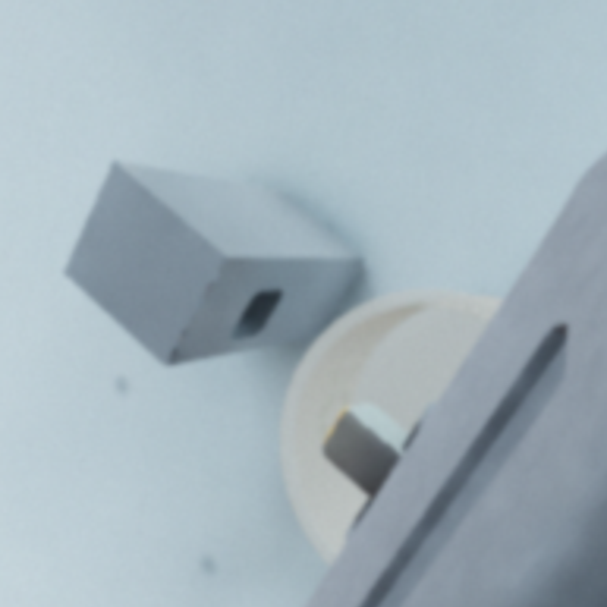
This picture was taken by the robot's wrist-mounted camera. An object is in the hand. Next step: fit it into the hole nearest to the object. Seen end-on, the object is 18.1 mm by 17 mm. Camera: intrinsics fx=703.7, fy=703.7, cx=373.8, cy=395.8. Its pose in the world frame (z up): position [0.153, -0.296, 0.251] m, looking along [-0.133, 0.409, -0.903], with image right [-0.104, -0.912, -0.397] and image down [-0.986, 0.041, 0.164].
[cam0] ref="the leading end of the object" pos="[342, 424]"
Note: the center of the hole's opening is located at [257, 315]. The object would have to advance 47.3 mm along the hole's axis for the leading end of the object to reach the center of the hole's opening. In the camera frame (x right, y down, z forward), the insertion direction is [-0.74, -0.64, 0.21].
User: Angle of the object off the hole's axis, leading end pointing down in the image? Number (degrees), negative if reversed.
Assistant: 1
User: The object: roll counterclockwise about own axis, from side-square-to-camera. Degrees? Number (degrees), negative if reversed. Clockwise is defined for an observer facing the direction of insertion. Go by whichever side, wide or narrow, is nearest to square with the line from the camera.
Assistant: 26
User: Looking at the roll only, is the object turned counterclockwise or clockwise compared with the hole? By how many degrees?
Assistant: 0°
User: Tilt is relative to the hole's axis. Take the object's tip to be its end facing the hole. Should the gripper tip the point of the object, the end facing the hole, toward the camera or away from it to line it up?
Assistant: Toward the camera
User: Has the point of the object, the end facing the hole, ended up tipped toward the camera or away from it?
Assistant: Away from it
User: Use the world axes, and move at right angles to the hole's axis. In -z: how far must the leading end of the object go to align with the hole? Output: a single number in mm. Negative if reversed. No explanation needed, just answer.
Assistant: 12.7
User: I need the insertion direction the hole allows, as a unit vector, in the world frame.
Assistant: [0.68, 0.74, 0.00]
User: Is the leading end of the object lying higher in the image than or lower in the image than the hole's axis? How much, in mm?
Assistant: lower, 8.1 mm
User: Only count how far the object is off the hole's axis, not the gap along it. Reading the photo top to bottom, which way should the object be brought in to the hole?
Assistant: Toward the top
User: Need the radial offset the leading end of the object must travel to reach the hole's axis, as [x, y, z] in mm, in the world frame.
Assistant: [2.3, -2.1, -12.7]
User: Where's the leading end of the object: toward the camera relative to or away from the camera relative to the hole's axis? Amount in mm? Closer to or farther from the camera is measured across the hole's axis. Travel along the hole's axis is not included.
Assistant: Hard to tell from this view: somewhere between 15.0 mm toward and 4.0 mm toward. I'd look again from closer, or from another side.
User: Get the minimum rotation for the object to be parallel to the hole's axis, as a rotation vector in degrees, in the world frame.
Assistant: [5, -4, -4]
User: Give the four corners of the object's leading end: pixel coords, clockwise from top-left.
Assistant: [341, 405], [368, 399], [342, 441], [315, 449]
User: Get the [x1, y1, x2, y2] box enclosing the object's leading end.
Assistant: [315, 399, 368, 449]
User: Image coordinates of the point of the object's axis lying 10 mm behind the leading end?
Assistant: [367, 445]
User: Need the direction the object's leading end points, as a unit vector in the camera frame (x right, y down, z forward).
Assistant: [-0.73, -0.60, 0.34]
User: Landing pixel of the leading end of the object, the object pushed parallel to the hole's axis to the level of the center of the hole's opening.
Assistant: [229, 325]
